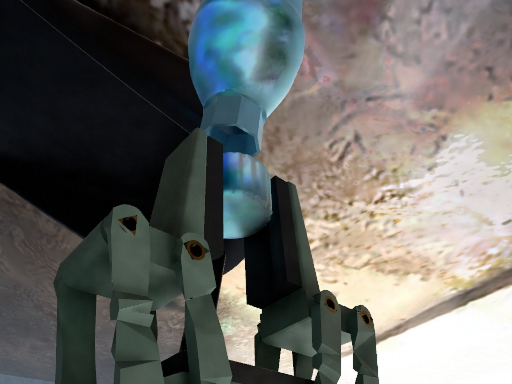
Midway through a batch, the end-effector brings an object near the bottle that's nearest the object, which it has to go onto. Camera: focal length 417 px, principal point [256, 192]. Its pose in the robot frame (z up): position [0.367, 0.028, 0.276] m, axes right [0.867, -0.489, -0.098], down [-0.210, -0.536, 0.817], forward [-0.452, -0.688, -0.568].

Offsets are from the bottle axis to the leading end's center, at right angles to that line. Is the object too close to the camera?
No.

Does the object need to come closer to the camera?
Yes.

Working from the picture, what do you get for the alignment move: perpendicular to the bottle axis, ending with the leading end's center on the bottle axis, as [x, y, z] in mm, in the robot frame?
[1.2, 6.6, 0.0]

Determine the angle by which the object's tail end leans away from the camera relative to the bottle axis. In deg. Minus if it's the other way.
-7

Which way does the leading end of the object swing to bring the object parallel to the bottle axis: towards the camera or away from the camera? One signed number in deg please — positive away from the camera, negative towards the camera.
-7

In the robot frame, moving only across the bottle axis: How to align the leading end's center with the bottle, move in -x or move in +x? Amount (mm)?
+x, 1 mm

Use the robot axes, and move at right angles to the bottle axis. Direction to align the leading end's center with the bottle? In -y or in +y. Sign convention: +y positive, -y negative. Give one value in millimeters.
7

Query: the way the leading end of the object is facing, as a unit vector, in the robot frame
[-0.16, -0.01, -0.99]

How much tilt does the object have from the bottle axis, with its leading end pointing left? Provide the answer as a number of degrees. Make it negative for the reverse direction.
7

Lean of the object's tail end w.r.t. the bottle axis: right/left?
Right

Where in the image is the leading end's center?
[231, 179]

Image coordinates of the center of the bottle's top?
[229, 144]

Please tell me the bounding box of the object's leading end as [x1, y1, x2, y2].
[192, 151, 269, 203]

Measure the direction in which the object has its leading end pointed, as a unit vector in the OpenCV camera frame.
[-0.04, -0.76, 0.64]

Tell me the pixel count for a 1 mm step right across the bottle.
2.4

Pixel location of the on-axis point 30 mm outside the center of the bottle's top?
[218, 204]

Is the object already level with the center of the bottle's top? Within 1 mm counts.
No

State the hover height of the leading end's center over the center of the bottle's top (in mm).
13 mm

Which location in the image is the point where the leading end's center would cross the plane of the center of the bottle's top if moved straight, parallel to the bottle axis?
[235, 154]

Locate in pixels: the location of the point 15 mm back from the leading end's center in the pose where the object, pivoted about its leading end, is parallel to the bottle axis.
[226, 209]

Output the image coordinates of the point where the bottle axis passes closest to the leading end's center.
[225, 169]
